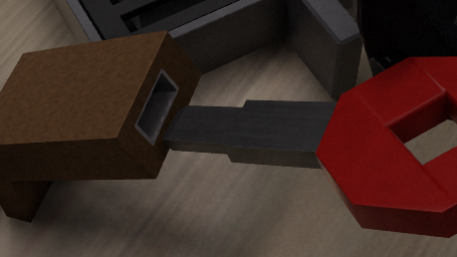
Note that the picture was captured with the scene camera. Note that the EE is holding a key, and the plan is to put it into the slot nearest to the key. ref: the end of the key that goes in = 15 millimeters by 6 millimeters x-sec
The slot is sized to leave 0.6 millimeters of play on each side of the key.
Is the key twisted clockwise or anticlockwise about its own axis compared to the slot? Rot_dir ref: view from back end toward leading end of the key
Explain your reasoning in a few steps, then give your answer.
Across its leading end, its midline runs from (161, 143) to (179, 111)
Matched to the slot, that would run from (162, 145) to (178, 109)
So it's rolled about 7° clockwise
Answer: clockwise
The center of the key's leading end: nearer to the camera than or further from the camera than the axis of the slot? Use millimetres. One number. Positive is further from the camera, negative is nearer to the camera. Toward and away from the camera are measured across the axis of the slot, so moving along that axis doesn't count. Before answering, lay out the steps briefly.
Leading end at (170, 127), slot at (157, 106)
Gap along the axis ≈ 2.0 mm
Pushed straight in, it lands at (164, 127)
Its miss has a component of 5.2 px further from the camera
Scale that way ≈ 2.65 px/mm
Offset = 5.2 / 2.65 = 2.0 mm
Answer: 2.0
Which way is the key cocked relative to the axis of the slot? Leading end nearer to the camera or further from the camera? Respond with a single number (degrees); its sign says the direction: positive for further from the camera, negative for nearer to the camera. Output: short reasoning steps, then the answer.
Leading end at (170, 127)
50 mm back along its center line: (360, 136)
If it were straight, that would be at (351, 115)
The difference has a component of 8.7 px further from the camera
At about 2.21 px/mm, that's 8.7 / 2.21 = 3.9 mm
Its back end leans asin(3.9 / 50) = 4° that way, so its leading end points nearer to the camera
Answer: -4
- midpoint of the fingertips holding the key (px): (431, 162)
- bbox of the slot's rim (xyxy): [136, 72, 176, 141]
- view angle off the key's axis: 54°
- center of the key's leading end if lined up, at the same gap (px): (163, 106)
